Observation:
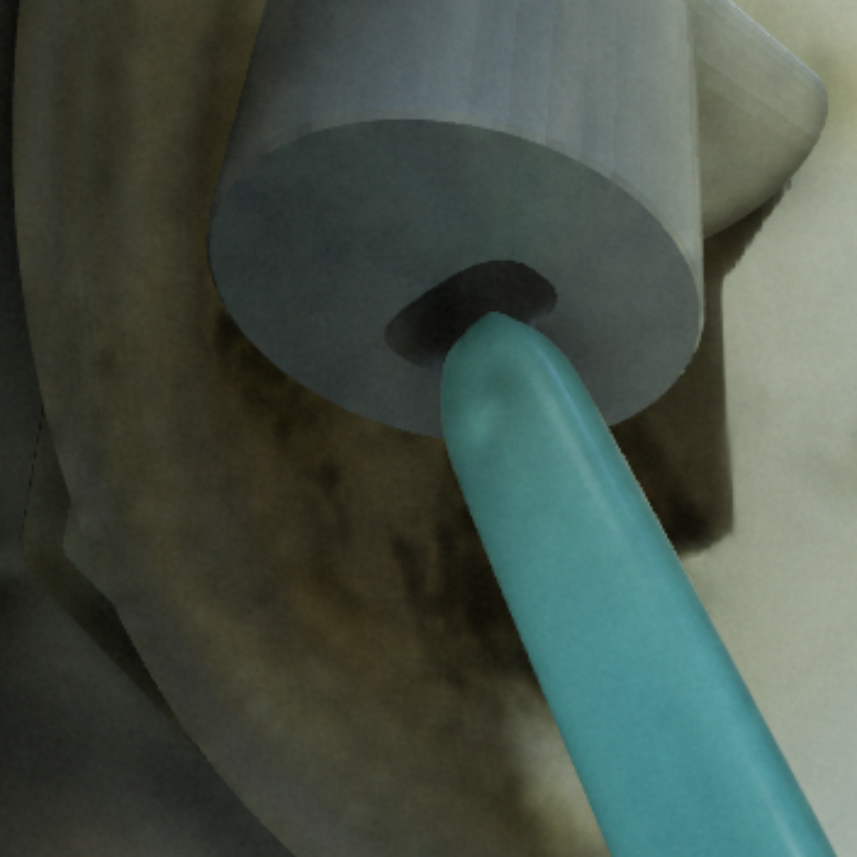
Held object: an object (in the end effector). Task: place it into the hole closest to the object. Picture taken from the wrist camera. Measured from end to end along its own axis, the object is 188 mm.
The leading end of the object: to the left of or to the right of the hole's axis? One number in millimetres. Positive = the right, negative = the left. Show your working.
Leading end at (474, 337), hole at (469, 319)
Gap along the axis ≈ 2.4 mm
Pushed straight in, it lands at (476, 317)
Its miss has a component of 7.0 px to the right
Scale that way ≈ 10.65 px/mm
Offset = 7.0 / 10.65 = 0.7 mm
Answer: +0.7
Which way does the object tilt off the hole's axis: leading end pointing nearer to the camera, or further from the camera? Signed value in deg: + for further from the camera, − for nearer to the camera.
+9
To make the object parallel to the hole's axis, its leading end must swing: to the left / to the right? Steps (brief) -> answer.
Leading end at (474, 337)
30 mm back along its center line: (594, 590)
If it were straight, that would be at (445, 628)
The difference has a component of 141.4 px to the right
At about 12.24 px/mm, that's 141.4 / 12.24 = 11.6 mm
Its rear end leans asin(11.6 / 30) = 23° that way, so its leading end points to the left
Answer: Right
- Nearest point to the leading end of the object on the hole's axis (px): (467, 339)
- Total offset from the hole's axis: 0.8 mm
